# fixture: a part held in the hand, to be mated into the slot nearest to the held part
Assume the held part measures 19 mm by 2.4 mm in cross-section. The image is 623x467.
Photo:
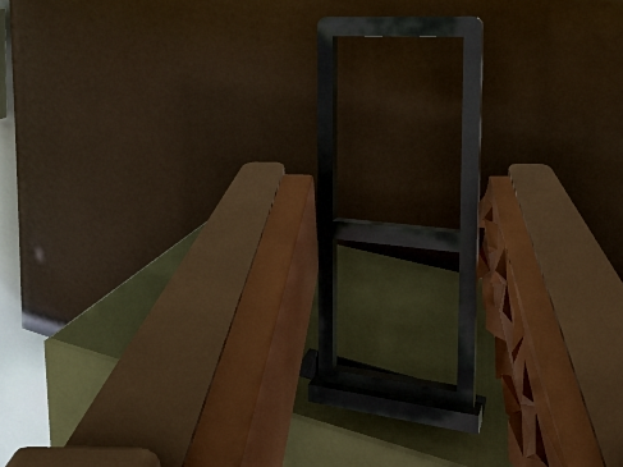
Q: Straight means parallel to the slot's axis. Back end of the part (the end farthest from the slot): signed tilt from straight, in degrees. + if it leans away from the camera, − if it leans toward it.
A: 9°
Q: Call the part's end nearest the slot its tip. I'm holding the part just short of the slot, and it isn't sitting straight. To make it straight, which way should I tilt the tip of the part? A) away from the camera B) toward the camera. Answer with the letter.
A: A
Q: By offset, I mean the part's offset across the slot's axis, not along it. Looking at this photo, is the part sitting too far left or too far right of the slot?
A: It's sitting too far right.
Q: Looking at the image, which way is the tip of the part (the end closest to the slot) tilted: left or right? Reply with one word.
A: right
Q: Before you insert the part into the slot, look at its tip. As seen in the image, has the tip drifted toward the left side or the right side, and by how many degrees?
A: The right side, 5 degrees
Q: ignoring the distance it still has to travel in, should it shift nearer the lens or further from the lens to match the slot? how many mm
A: further from the lens, 9.5 mm
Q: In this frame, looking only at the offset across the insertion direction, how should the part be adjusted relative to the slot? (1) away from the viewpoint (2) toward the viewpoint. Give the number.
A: 1
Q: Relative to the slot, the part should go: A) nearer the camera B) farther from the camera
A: B
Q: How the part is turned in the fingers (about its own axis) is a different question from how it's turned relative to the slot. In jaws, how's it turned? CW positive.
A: +16°
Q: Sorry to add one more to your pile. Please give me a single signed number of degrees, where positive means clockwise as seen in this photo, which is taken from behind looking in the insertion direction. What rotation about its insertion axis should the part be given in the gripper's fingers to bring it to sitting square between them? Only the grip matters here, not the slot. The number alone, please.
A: -16
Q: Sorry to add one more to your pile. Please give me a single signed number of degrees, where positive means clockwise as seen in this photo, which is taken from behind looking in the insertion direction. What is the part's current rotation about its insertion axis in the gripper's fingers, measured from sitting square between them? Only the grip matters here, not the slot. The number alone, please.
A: 16
